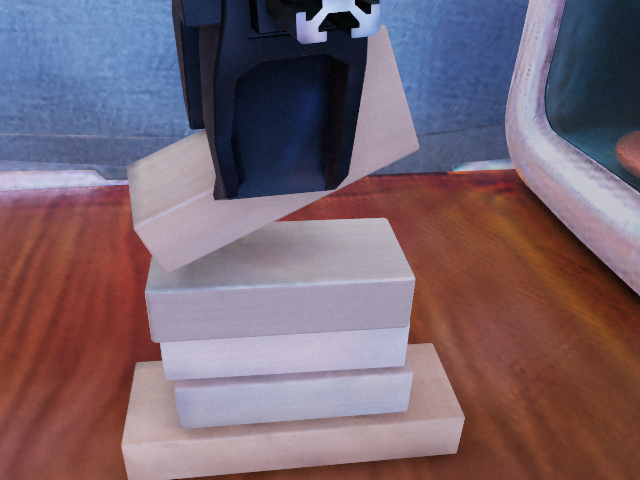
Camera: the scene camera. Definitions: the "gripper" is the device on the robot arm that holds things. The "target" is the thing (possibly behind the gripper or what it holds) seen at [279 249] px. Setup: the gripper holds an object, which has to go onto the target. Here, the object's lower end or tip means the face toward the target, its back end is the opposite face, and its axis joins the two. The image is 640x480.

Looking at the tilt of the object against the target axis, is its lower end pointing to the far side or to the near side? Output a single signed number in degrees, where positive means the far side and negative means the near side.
+6
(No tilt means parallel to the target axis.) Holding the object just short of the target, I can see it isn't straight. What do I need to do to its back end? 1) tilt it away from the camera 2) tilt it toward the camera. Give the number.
1
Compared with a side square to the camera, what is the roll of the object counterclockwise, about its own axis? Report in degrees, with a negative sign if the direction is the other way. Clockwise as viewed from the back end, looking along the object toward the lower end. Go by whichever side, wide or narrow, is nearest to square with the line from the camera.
+2
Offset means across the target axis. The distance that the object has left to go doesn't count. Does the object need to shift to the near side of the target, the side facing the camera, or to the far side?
near
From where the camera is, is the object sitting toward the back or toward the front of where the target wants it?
back
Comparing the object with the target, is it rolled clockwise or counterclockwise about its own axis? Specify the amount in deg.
counterclockwise, 10°
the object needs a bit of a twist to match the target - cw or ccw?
cw
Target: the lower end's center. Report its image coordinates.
(277, 181)
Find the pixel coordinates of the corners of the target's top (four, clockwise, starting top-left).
(155, 223), (388, 214), (418, 279), (142, 293)
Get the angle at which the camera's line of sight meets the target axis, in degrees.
57°
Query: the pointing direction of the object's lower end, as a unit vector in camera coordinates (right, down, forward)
[0.33, 0.73, 0.59]
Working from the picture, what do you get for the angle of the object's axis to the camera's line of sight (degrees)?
60°
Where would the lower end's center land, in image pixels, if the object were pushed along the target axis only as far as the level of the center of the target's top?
(277, 247)
